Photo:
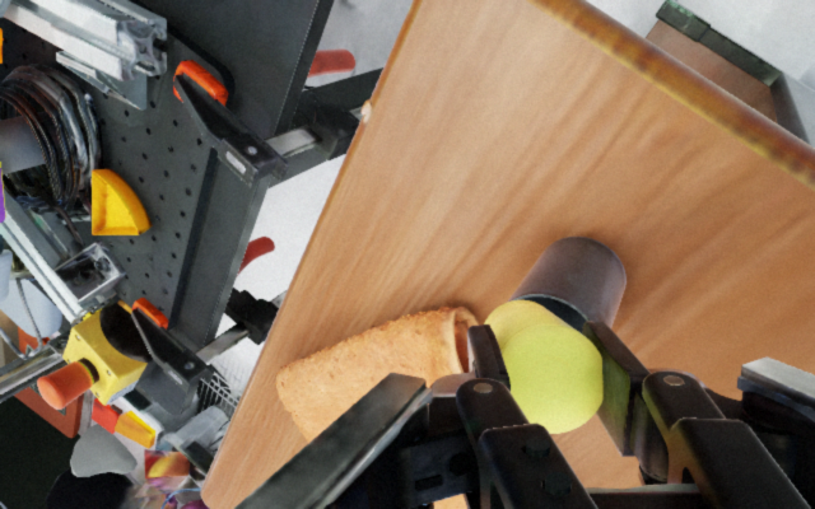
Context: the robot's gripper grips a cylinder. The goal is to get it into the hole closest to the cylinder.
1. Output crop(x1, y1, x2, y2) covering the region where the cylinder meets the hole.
crop(330, 179, 660, 509)
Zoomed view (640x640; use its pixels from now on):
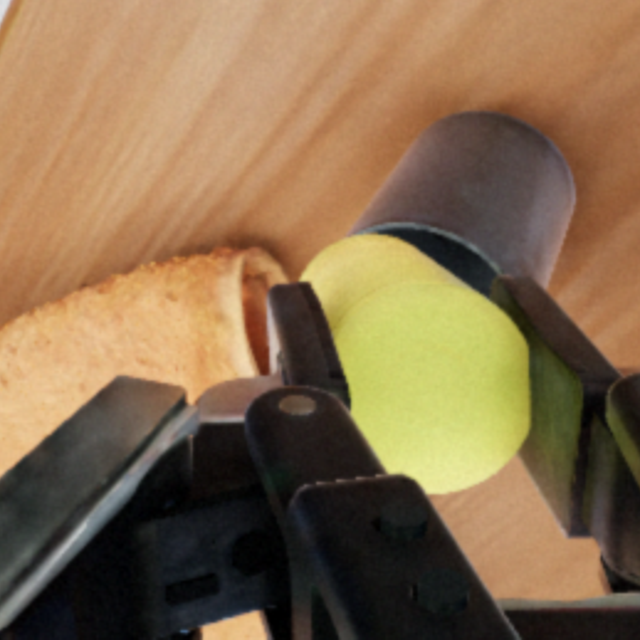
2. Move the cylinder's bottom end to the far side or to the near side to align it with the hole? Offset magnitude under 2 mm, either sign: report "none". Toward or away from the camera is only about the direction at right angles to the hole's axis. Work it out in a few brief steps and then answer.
Leading end at [370, 309], hole at [418, 315]
Gap along the axis ≈ 18.5 mm
Pushed straight in, it lands at [398, 262]
Its miss has a component of 36.3 px to the near side
Scale that way ≈ 3.87 px/mm
Offset = 36.3 / 3.87 = 9.4 mm
Answer: far side
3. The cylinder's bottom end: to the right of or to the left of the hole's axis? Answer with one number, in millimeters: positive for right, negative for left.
-8.7
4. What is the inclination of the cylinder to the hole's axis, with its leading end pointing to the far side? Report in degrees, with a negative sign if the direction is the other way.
32
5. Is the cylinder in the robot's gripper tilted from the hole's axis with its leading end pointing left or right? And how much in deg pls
13 deg left
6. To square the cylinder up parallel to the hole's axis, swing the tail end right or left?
left
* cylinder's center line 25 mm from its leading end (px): [390, 336]
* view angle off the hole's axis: 37 deg
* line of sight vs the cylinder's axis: 13 deg
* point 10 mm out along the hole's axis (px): [405, 341]
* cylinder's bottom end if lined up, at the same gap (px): [392, 365]
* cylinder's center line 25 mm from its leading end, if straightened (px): [326, 384]
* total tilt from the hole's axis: 35 deg
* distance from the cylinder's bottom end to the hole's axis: 12.8 mm
